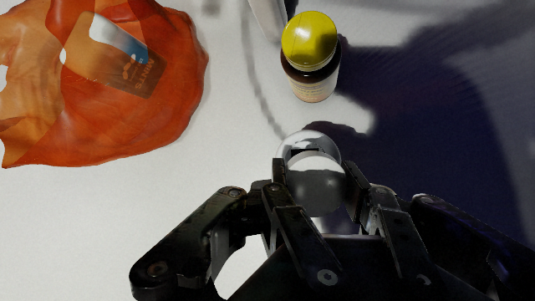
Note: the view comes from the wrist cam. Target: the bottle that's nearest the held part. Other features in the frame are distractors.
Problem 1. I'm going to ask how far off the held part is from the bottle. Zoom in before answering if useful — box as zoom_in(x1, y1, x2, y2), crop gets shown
zoom_in(230, 90, 360, 220)
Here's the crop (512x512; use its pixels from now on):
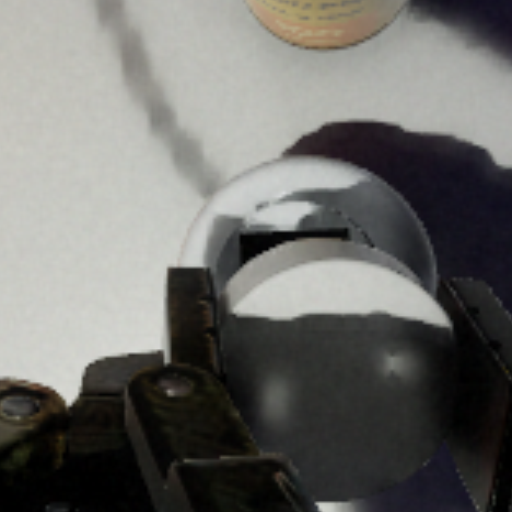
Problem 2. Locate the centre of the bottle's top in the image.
[296, 285]
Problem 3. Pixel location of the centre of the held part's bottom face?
[316, 344]
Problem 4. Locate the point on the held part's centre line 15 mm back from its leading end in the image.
[332, 381]
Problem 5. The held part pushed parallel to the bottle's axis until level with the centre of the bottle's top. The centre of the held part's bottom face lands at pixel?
[322, 335]
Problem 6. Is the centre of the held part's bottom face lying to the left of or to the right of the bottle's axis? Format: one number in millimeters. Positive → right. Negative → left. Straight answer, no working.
4.9
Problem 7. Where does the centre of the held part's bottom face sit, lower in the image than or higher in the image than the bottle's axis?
lower
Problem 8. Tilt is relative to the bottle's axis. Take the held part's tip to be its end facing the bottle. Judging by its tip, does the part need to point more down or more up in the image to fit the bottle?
down
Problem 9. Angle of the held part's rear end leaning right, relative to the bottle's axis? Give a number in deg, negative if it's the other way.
11
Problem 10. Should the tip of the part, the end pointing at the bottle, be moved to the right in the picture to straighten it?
Yes
